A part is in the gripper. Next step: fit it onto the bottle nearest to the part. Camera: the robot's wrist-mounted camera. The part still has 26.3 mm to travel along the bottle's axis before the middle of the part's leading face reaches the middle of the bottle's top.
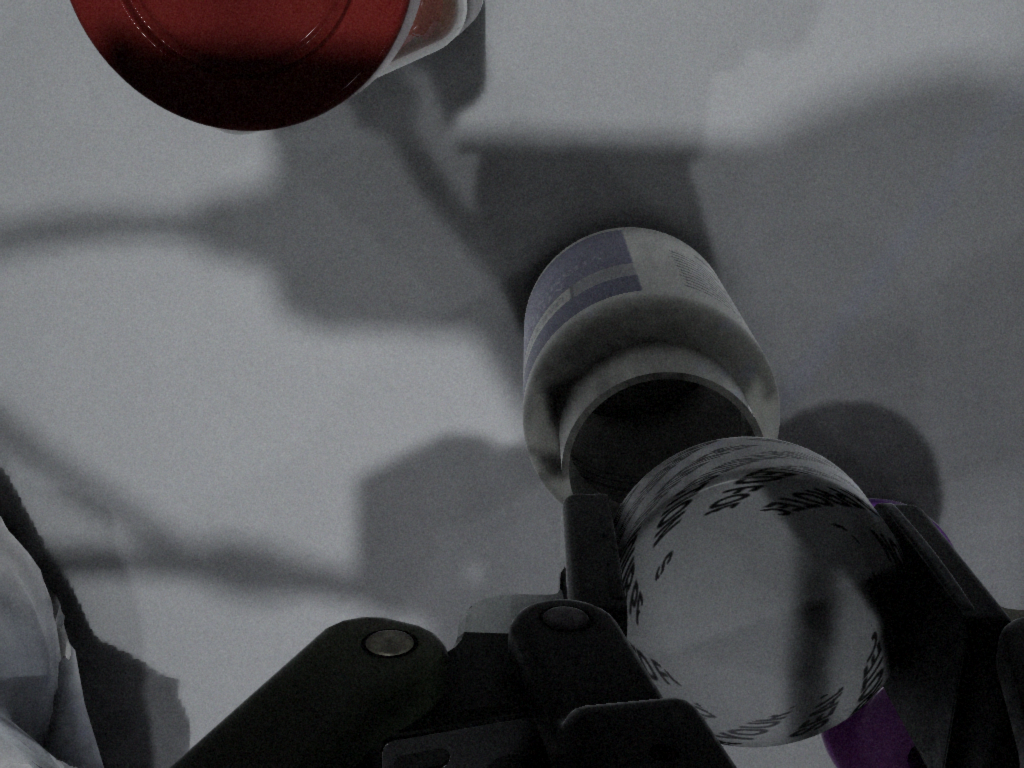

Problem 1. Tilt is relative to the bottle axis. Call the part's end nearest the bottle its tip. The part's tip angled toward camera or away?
away
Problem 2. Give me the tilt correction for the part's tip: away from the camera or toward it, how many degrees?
Toward the camera, 4°
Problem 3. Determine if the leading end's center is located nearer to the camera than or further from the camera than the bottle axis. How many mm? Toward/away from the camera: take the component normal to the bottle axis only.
further, 5 mm
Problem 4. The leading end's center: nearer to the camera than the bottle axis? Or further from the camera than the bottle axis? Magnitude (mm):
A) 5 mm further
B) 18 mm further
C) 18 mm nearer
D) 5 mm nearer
A
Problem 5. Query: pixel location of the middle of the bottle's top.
(664, 468)
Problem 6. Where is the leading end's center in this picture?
(738, 563)
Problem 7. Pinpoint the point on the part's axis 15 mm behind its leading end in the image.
(758, 611)
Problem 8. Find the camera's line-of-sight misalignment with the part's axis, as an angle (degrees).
26 deg
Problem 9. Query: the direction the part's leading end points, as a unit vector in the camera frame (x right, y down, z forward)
[0.02, -0.27, 0.96]
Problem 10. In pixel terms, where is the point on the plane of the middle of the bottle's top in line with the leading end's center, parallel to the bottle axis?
(711, 486)
